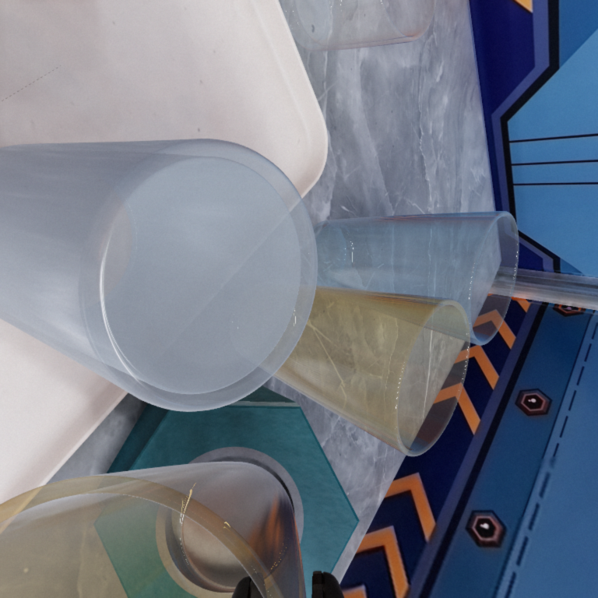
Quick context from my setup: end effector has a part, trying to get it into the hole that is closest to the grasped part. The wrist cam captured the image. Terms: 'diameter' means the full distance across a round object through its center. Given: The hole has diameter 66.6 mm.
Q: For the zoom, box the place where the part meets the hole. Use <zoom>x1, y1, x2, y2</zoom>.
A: <zoom>120, 348, 370, 598</zoom>
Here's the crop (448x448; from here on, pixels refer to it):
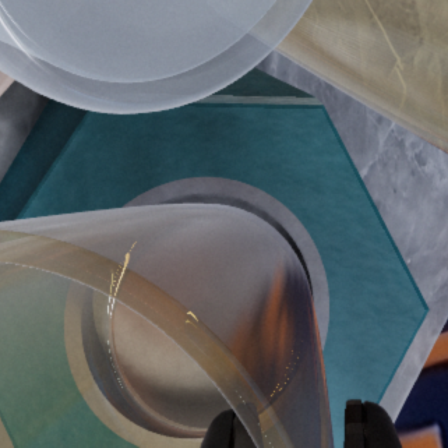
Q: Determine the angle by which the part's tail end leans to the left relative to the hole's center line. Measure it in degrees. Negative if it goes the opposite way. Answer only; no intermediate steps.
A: 11
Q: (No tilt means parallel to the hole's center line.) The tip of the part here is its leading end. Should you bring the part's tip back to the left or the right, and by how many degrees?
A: The left, 11°
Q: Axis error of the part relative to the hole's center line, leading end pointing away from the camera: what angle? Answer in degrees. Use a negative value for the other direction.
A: 7
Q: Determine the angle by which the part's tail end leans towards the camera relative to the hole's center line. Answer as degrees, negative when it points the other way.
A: 7
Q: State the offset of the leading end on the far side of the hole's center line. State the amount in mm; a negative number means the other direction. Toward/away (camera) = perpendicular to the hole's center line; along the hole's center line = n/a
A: -2
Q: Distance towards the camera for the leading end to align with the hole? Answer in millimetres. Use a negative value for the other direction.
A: -2
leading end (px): (208, 317)
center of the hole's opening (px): (199, 313)
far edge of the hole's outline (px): (187, 438)
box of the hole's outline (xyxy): [81, 193, 313, 438]
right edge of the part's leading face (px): (313, 325)
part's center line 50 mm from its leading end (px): (160, 380)
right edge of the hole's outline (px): (313, 316)
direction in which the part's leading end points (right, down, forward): [0.05, 0.27, 0.96]
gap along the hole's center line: 8 mm
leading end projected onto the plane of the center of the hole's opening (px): (209, 305)
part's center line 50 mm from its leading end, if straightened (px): (200, 415)
